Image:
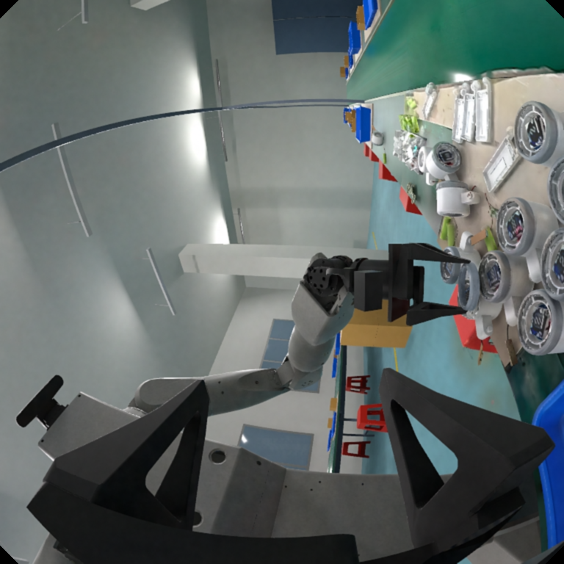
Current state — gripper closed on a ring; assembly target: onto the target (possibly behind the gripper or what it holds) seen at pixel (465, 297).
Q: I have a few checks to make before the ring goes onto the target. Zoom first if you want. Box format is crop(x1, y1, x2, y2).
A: crop(434, 240, 564, 370)
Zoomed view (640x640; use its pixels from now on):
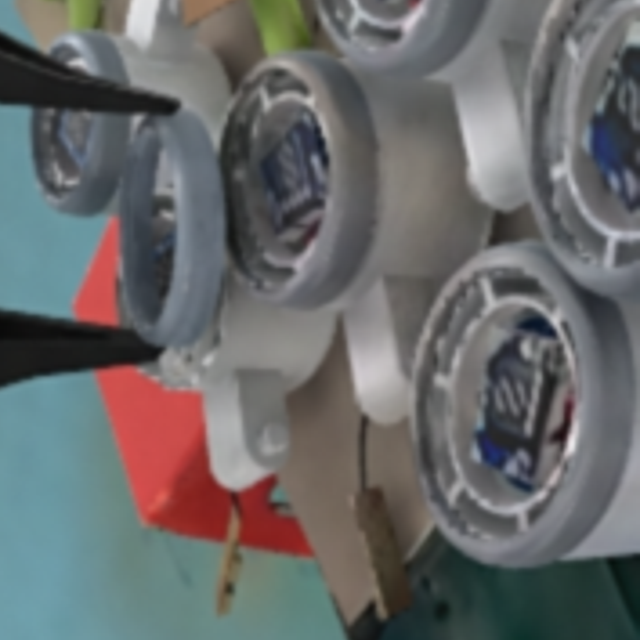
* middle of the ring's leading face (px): [185, 228]
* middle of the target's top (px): [155, 283]
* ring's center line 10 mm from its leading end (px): [150, 228]
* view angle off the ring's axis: 70°
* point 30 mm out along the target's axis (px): [62, 278]
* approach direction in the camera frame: [0.98, 0.06, -0.18]
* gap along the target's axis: 8.1 mm
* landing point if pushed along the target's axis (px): [211, 230]
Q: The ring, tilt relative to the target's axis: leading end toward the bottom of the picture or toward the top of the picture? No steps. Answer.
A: up
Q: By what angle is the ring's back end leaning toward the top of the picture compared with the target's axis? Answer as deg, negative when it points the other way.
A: -3
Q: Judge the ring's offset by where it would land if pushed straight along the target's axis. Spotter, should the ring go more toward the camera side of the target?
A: No
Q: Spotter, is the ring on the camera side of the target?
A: Yes
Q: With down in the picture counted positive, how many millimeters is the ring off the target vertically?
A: -14.7 mm
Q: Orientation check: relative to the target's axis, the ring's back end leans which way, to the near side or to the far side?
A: far side
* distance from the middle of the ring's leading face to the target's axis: 33.2 mm
